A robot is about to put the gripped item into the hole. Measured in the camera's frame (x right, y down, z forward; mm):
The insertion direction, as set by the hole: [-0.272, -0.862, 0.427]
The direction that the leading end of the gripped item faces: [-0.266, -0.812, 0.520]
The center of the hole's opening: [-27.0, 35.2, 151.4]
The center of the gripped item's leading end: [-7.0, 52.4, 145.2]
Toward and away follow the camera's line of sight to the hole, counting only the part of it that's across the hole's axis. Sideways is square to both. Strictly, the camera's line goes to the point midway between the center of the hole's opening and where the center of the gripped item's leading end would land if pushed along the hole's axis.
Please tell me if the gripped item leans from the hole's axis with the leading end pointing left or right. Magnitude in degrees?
1 deg right
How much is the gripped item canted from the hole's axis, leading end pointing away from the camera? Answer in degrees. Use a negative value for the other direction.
6
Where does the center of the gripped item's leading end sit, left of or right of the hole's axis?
Right
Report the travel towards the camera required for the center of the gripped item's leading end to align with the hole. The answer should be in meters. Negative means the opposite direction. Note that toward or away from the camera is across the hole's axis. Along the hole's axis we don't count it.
0.0012
